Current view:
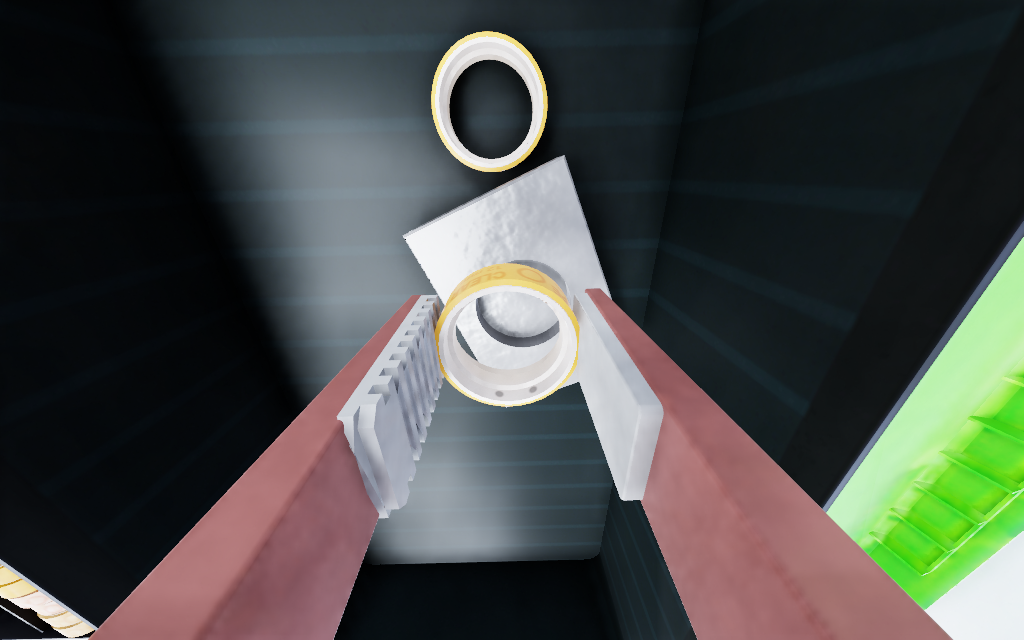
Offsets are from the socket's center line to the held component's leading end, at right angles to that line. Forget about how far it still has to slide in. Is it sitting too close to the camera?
Yes

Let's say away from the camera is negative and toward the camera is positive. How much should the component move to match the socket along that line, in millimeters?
-8.5 mm

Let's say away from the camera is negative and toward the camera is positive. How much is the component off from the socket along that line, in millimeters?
+8.5 mm

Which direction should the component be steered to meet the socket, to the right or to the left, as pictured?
It should be steered to the right.

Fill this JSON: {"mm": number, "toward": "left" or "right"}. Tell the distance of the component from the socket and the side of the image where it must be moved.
{"mm": 5.2, "toward": "right"}
